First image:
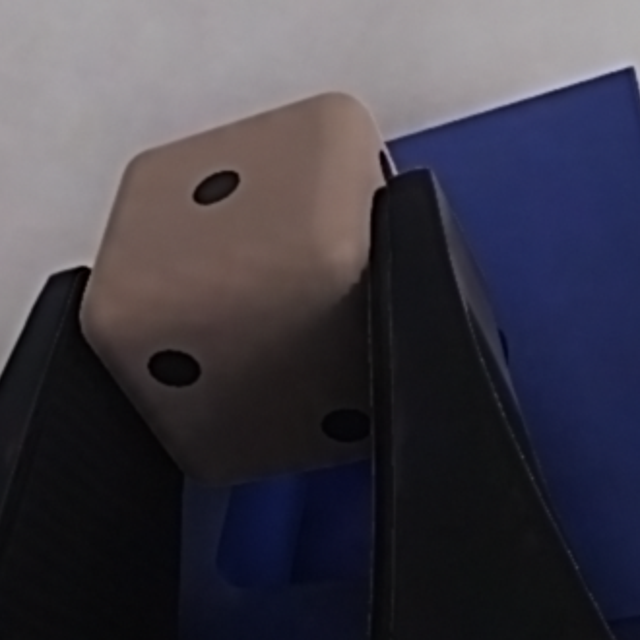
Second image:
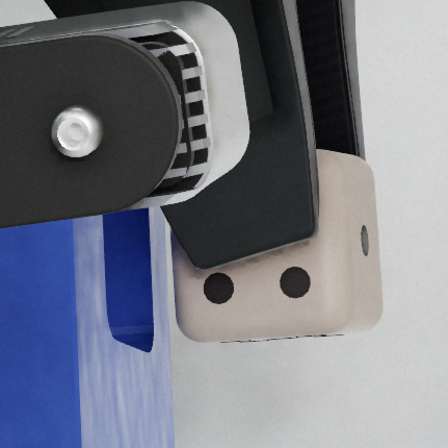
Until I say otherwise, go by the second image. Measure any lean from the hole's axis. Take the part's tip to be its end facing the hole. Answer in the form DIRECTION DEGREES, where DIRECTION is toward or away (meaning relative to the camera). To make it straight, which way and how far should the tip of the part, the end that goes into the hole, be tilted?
toward 3

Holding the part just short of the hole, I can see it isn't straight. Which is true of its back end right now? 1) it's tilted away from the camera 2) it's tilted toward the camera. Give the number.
2

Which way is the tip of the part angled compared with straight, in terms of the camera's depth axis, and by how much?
Away from the camera, 3°

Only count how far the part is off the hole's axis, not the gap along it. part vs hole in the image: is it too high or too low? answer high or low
low

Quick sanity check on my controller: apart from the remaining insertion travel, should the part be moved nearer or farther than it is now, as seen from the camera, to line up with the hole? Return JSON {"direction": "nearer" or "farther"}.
{"direction": "nearer"}

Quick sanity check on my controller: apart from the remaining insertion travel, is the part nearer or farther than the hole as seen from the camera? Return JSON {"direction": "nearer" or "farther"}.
{"direction": "farther"}

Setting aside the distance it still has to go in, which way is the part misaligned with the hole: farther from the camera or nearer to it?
Farther
